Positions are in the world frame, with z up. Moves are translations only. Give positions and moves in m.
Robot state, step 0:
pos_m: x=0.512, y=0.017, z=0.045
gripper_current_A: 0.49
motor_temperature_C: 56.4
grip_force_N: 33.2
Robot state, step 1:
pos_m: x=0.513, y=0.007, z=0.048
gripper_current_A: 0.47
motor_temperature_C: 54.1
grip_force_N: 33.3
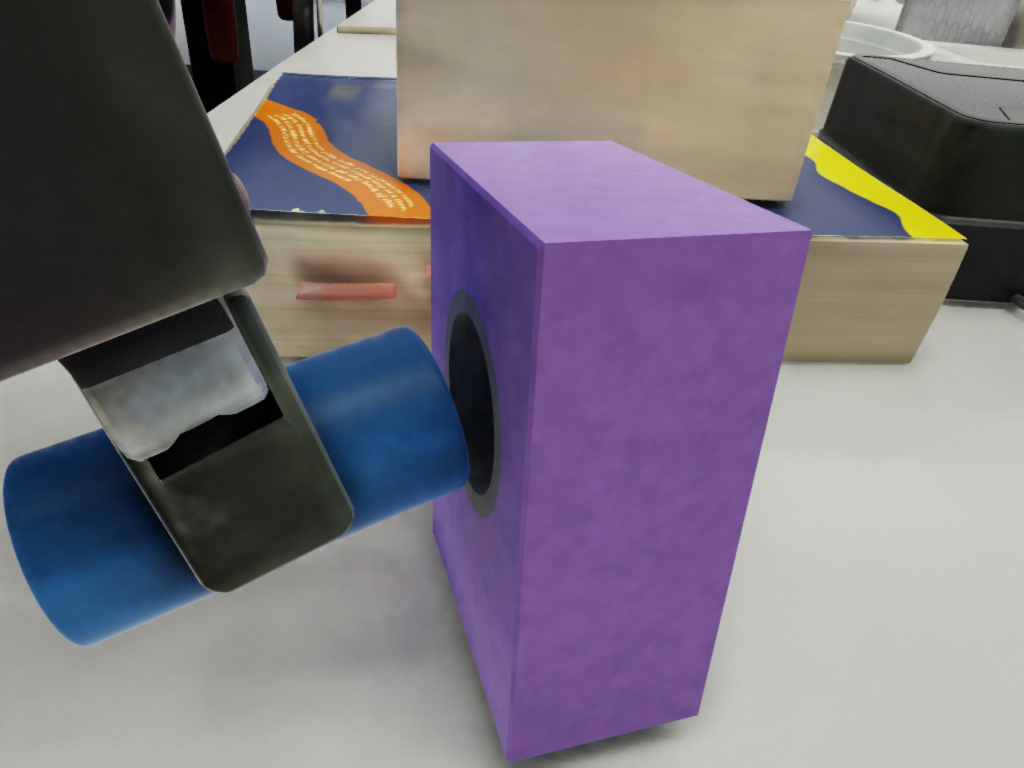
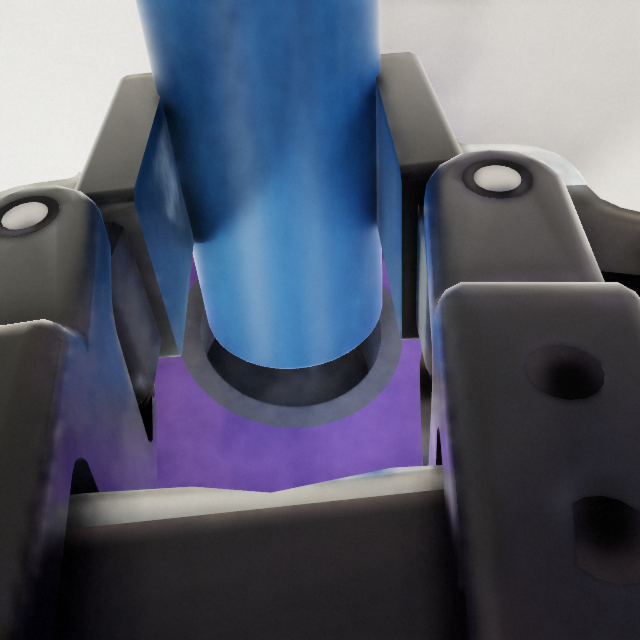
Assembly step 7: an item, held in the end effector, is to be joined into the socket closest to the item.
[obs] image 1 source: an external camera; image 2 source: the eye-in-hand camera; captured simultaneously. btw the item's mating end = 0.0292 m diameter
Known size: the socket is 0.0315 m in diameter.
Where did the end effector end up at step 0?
x=0.512, y=0.017, z=0.045
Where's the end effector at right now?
x=0.513, y=0.007, z=0.048
